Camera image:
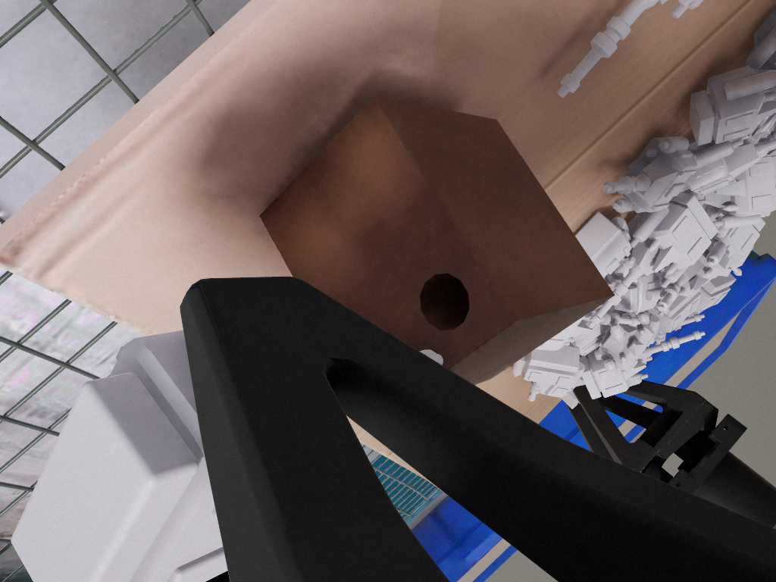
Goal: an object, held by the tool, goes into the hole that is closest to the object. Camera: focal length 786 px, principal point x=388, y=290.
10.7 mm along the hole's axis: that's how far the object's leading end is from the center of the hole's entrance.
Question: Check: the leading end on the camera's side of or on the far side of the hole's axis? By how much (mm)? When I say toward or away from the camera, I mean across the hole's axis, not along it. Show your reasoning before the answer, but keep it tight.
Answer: Leading end at x=437, y=360, hole at x=444, y=302
Gap along the axis ≈ 10.7 mm
Pushed straight in, it lands at x=470, y=350
Its miss has a component of 13.5 px towards the camera
Scale that way ≈ 4.93 px/mm
Offset = 13.5 / 4.93 = 2.7 mm
Final answer: camera's side, 2.7 mm
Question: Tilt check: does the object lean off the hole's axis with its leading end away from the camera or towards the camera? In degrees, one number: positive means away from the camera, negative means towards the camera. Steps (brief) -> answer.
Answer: If it were straight, the object would be seen about 33° from end-on
It's seen about 34° from end-on
Its tail end leans 34 - 33 = 1° away from the camera, so its leading end points towards the camera
Final answer: -1
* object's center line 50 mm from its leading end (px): x=192, y=433
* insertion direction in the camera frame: [0.58, -0.09, 0.81]
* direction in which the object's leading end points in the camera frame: [0.59, -0.09, 0.80]
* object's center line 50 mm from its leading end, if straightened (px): x=199, y=432
